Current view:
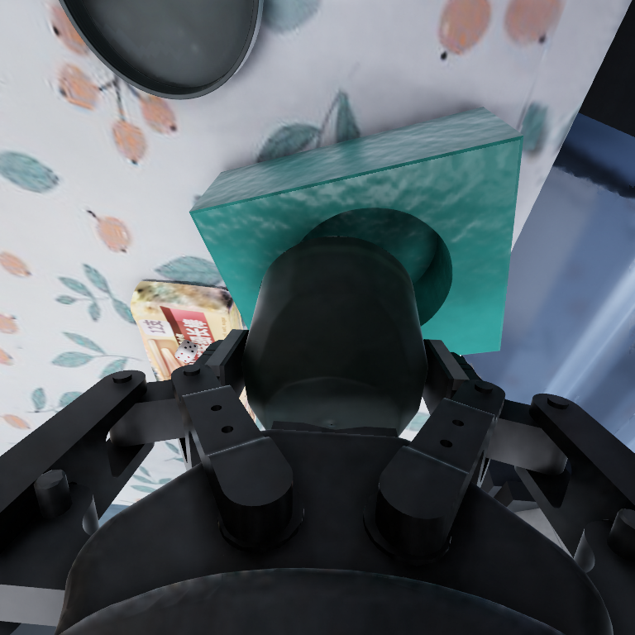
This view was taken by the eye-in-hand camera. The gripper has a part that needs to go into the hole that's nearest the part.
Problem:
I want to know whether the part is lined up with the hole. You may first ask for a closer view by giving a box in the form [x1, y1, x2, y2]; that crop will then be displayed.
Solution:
[160, 160, 510, 510]
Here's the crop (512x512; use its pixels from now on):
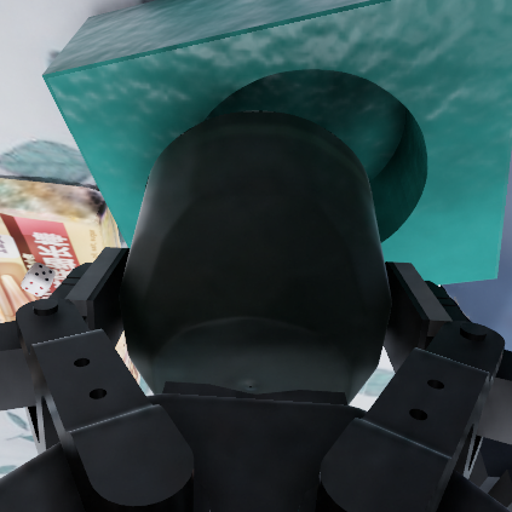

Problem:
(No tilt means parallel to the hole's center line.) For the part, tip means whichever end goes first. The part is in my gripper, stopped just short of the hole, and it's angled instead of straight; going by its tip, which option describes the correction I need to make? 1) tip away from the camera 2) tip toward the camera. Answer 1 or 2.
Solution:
2

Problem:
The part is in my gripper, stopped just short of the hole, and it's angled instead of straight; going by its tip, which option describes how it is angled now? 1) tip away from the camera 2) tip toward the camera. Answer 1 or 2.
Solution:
1

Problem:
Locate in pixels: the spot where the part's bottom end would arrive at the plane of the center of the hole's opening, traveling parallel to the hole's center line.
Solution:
(257, 196)

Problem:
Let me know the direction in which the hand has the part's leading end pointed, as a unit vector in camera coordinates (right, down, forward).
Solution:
[0.06, -0.61, 0.79]

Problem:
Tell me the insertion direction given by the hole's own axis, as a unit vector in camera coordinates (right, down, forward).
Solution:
[0.07, -0.65, 0.76]

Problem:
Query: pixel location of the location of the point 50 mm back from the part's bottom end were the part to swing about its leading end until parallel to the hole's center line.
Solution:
(250, 334)

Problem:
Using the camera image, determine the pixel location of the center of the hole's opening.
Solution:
(304, 182)

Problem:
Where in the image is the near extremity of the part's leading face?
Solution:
(252, 110)

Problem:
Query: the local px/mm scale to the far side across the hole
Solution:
2.4

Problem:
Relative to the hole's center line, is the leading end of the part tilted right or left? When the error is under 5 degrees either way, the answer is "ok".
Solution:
ok

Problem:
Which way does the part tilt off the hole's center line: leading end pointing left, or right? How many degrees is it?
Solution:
left, 1 degree

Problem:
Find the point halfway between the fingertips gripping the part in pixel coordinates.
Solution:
(254, 282)

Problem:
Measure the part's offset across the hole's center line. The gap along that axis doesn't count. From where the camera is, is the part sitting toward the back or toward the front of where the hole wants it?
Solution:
back

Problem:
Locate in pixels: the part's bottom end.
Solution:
(256, 216)

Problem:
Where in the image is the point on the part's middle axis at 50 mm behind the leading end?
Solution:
(253, 328)

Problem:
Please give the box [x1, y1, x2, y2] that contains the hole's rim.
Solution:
[186, 69, 427, 266]

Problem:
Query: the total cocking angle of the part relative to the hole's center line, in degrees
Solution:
3 degrees
